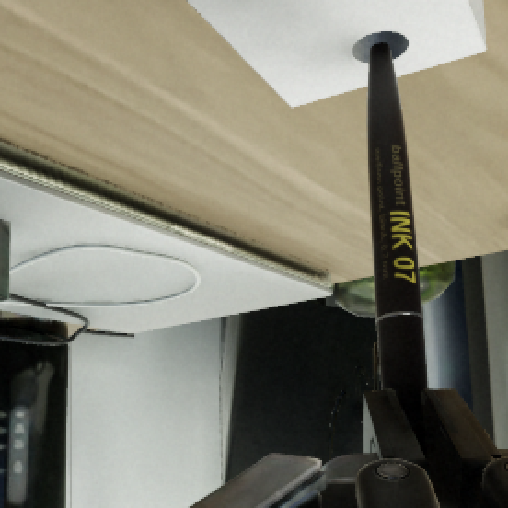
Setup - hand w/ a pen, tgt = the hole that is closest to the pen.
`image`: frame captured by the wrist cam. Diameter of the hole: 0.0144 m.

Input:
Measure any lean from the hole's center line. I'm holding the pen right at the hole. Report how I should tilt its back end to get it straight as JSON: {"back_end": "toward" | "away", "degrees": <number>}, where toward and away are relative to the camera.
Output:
{"back_end": "away", "degrees": 6}
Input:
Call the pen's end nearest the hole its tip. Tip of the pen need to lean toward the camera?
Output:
Yes
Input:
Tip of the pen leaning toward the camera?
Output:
No
